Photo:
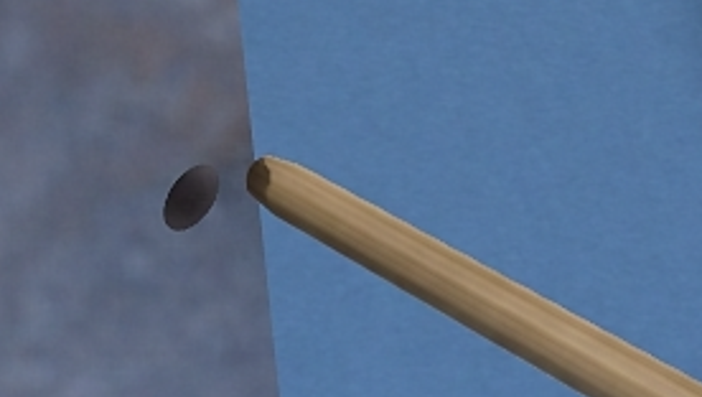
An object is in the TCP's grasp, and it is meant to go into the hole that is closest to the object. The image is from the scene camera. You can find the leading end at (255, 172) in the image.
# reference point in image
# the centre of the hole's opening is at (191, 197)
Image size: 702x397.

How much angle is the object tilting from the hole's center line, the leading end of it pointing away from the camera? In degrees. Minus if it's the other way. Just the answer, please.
-1.1

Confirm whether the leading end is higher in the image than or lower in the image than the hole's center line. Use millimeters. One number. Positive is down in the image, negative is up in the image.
-4

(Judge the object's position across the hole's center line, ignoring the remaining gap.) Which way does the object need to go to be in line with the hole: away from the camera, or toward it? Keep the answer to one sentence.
It needs to go toward the camera.

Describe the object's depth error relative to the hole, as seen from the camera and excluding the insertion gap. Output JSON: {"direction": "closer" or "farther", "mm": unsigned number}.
{"direction": "farther", "mm": 3}

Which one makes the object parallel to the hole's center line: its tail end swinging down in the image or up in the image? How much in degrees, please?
Down, 4.7°

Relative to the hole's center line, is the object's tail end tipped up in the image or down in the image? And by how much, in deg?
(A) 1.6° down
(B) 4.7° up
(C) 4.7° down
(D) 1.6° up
B

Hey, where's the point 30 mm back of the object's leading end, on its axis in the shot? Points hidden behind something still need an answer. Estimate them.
(599, 366)

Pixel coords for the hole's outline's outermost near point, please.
(172, 185)

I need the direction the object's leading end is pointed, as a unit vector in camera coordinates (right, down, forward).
[-0.79, -0.49, 0.36]

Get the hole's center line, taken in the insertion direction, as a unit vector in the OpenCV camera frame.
[-0.74, -0.56, 0.37]

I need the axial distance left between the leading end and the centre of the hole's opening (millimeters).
1 mm

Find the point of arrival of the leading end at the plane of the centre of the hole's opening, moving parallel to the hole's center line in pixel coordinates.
(242, 163)
